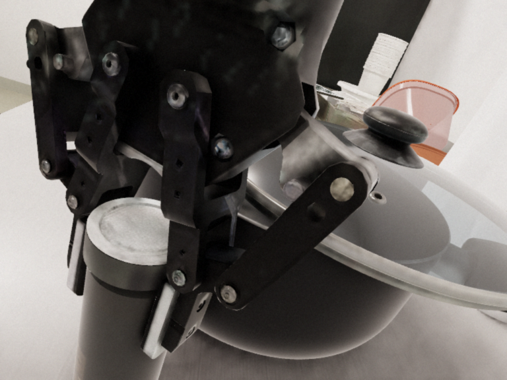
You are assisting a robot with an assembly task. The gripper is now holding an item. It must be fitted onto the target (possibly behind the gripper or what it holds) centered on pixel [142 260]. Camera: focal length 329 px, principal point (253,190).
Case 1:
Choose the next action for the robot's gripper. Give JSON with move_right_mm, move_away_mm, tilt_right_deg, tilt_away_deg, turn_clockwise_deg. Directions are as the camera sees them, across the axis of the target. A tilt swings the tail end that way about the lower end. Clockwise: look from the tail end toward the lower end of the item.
{"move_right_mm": 1.6, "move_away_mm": 1.1, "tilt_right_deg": 0, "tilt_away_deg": 0, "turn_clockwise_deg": 0}
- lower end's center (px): (140,252)
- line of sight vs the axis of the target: 48.1 degrees
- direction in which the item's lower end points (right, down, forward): [-0.32, 0.84, 0.43]
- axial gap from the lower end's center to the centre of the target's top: 5.2 mm
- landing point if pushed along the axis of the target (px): (138,261)
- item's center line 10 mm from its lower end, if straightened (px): (144,232)
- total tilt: 0.2 degrees
